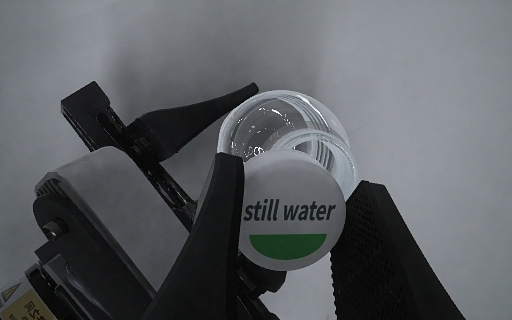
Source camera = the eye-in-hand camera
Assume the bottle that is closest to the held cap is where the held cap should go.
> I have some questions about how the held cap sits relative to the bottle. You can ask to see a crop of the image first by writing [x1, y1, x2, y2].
[170, 10, 440, 280]
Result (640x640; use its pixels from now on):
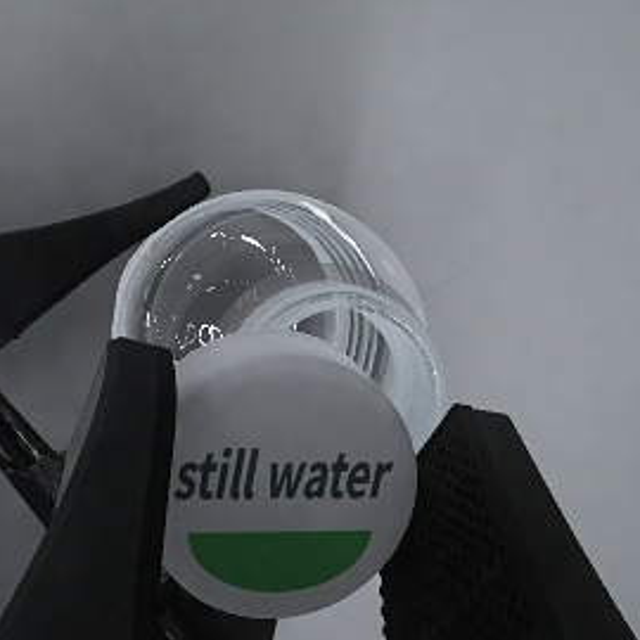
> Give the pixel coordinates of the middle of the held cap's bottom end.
[261, 456]
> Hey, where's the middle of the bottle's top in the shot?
[345, 397]
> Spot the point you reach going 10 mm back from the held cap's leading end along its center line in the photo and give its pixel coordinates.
[280, 487]
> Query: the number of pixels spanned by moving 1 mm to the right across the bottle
8.1
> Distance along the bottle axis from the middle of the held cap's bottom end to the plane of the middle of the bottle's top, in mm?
Can't tell exactly from nearly end-on: about 0 to 9 mm. A side view would help.
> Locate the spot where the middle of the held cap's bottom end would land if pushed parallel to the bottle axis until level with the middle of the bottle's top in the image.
[258, 450]
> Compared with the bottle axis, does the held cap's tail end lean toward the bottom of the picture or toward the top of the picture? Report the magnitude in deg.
Down, 9°
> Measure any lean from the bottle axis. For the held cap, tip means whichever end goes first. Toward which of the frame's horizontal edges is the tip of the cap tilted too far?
Toward the top edge
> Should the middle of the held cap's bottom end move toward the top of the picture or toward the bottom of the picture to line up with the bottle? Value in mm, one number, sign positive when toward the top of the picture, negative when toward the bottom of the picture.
6.5
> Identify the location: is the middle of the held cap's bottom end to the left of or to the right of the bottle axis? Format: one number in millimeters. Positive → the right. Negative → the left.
-10.7
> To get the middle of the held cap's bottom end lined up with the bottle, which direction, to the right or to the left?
Right
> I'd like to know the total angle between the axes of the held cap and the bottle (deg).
10°
